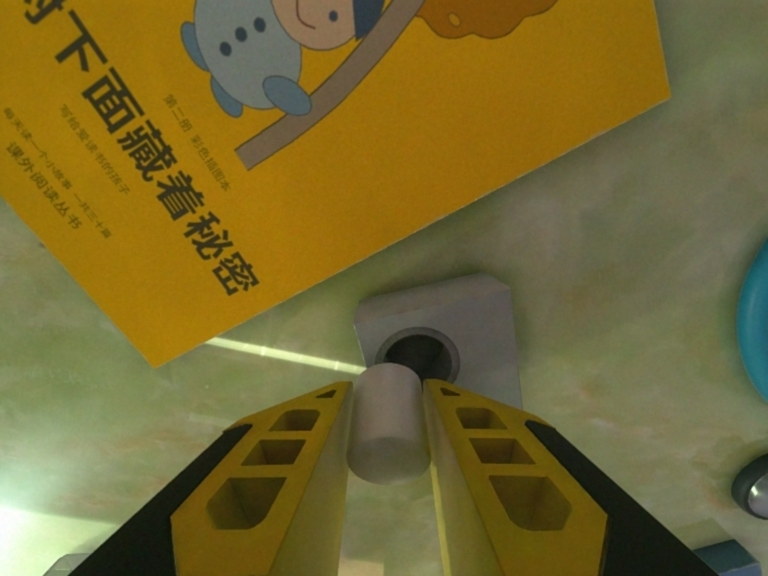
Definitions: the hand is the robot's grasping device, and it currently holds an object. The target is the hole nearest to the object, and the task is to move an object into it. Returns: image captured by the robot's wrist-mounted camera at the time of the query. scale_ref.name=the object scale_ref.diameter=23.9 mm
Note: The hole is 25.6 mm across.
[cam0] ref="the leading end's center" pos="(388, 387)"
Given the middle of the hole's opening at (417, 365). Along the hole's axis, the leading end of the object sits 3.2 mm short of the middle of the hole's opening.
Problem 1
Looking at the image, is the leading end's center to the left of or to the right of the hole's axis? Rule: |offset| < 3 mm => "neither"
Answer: left
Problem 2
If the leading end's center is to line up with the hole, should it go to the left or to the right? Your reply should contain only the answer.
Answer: right
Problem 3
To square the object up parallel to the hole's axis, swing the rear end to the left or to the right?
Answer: right
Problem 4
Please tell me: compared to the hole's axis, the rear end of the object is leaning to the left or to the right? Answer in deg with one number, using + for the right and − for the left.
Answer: -2
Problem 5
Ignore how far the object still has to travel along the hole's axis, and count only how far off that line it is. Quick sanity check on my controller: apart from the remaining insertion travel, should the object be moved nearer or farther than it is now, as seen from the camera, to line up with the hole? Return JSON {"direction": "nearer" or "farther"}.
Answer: {"direction": "nearer"}
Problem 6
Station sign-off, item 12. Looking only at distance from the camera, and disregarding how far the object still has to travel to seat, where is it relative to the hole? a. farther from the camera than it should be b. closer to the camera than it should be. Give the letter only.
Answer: a
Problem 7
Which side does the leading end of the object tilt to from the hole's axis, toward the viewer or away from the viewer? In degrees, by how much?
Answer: toward, 11 deg
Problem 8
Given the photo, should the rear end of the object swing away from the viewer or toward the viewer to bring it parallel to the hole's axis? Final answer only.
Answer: toward
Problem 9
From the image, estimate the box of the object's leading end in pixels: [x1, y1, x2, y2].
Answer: [355, 363, 421, 409]
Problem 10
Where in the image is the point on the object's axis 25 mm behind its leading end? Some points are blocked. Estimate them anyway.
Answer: (388, 460)
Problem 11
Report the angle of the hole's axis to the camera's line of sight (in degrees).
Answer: 34 deg
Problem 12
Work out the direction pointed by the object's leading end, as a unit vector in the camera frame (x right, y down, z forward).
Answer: [0.01, -0.47, 0.88]
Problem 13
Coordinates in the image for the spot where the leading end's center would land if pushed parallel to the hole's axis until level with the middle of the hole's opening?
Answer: (388, 382)
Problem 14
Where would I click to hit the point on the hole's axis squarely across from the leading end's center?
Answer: (418, 371)
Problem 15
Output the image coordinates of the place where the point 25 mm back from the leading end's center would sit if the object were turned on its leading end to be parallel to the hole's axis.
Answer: (389, 447)
